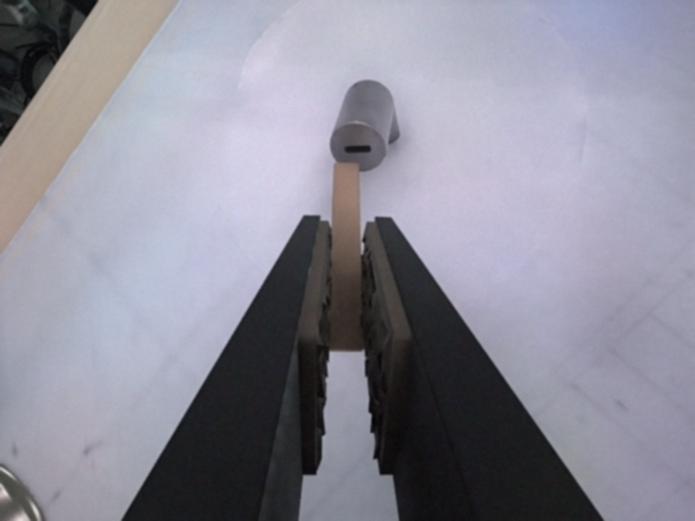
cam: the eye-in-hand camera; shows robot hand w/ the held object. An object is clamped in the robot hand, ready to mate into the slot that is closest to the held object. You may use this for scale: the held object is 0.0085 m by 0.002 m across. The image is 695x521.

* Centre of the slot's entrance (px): (357, 149)
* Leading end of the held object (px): (346, 164)
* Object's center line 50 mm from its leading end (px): (345, 298)
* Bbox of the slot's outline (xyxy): [344, 145, 371, 153]
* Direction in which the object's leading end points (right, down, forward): [0.00, -0.83, 0.55]
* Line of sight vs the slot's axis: 36.9 degrees
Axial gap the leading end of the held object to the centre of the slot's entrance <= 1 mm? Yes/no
No
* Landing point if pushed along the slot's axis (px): (348, 156)
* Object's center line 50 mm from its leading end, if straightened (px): (310, 293)
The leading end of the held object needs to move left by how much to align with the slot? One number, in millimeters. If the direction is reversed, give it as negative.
-2
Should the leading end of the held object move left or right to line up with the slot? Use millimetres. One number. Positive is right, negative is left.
2
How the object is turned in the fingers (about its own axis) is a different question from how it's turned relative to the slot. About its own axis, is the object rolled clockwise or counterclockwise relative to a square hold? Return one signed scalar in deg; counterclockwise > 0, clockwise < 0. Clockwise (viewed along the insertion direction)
-1.5
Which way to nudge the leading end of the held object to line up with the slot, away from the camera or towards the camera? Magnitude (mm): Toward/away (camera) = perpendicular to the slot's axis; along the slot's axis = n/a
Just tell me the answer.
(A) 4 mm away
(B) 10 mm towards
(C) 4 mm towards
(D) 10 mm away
C
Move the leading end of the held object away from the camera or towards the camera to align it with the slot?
Towards
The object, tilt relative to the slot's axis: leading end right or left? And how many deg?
Left, 10.0 degrees
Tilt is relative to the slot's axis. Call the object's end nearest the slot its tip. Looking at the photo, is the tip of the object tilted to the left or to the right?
To the left.
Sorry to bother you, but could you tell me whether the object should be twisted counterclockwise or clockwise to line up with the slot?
Counterclockwise
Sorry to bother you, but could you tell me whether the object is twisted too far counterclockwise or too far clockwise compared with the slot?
Clockwise
